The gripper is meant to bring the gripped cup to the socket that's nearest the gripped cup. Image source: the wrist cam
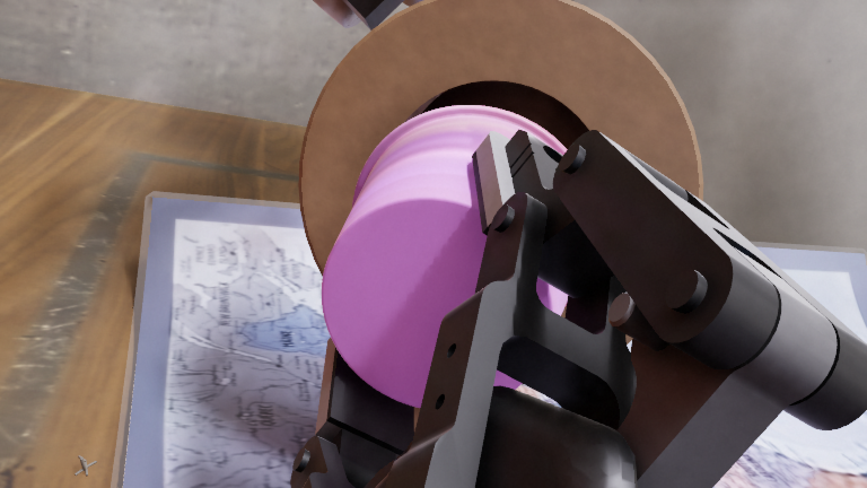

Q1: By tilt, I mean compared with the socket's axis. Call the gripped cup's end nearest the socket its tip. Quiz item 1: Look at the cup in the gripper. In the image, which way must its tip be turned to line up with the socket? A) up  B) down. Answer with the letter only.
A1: B

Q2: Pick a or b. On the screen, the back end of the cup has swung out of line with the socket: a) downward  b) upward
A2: a

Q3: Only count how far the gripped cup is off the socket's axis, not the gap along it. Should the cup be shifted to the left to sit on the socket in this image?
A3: No

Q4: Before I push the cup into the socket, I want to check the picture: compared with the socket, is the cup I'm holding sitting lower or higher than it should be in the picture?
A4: lower

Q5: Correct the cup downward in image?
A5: No
